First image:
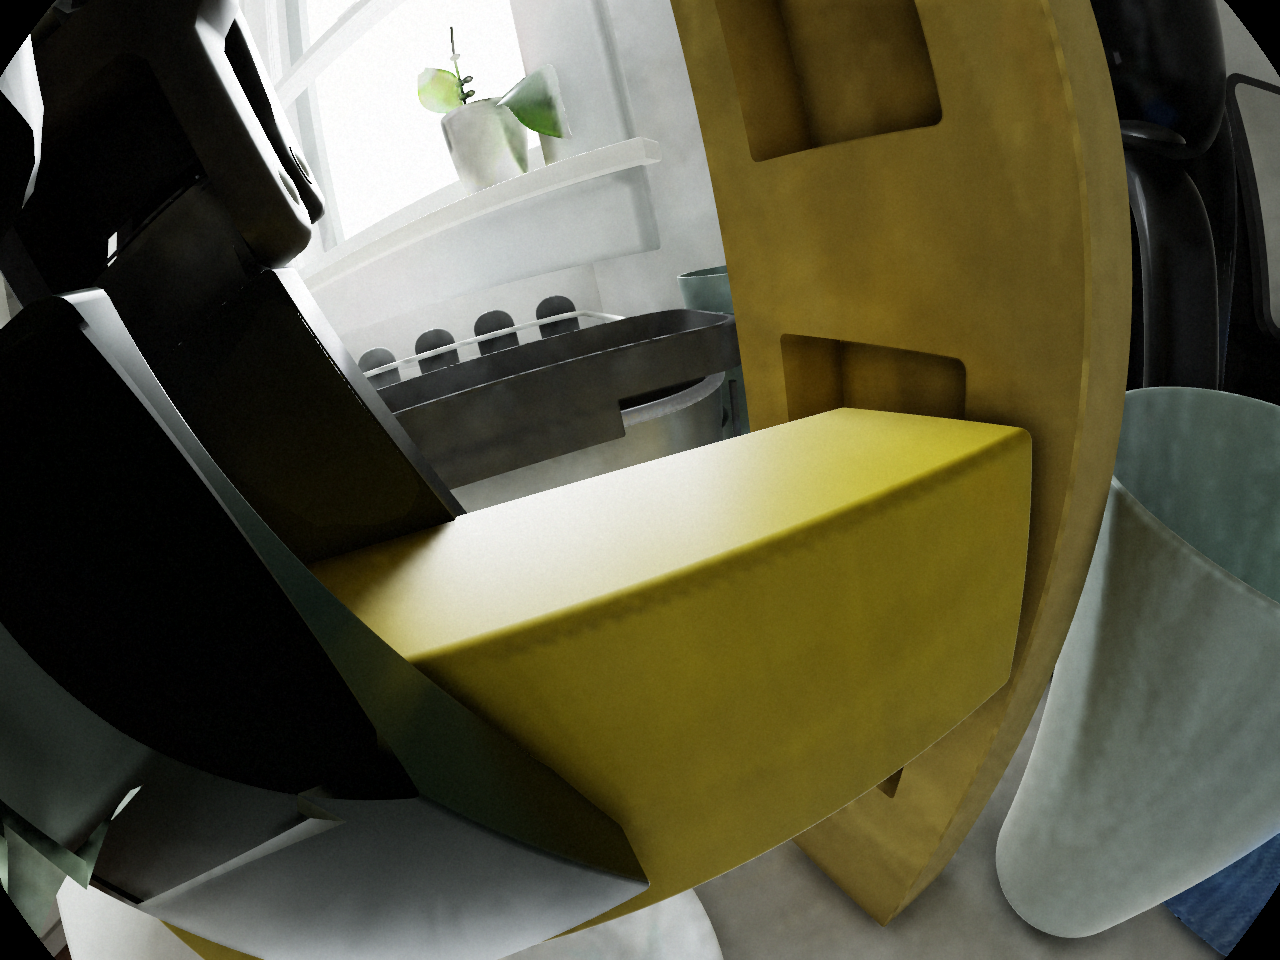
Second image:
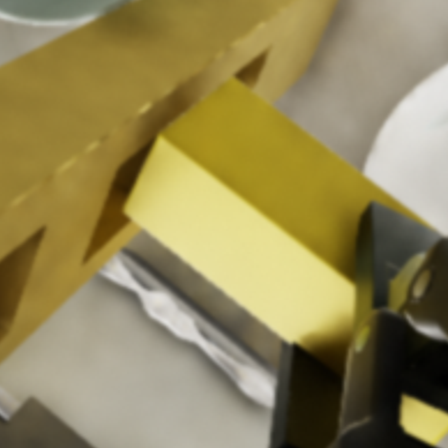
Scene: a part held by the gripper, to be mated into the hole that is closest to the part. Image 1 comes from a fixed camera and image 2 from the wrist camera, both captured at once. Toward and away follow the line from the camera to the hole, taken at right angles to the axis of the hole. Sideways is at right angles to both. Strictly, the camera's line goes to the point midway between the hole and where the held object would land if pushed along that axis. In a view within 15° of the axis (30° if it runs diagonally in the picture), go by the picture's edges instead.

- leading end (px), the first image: (930, 535)
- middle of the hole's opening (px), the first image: (865, 456)
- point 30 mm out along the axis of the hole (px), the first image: (668, 558)
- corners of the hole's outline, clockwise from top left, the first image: (779, 332), (966, 359), (945, 593), (795, 518)
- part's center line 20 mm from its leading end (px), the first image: (793, 605)
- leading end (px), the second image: (177, 141)
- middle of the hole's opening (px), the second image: (135, 187)
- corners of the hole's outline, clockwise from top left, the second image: (118, 166), (186, 111), (149, 204), (79, 268)
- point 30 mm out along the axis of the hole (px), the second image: (251, 255)
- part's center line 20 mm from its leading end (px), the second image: (248, 195)
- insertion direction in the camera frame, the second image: [-0.87, -0.48, 0.10]
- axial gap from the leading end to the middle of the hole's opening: 3.5 mm
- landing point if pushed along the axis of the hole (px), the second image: (164, 133)
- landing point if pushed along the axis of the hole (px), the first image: (946, 523)
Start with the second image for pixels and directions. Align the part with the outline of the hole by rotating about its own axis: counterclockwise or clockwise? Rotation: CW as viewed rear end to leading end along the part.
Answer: clockwise
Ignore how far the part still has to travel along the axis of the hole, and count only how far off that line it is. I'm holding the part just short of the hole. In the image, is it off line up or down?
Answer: up
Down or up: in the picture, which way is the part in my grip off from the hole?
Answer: up
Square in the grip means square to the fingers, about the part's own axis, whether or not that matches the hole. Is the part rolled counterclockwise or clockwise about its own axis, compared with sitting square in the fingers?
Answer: counterclockwise
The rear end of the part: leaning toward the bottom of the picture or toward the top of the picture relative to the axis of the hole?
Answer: down
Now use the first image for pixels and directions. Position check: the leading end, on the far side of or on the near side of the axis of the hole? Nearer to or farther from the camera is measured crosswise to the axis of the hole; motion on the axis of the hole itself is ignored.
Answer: near side
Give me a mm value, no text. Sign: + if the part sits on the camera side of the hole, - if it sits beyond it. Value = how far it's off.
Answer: 5.9
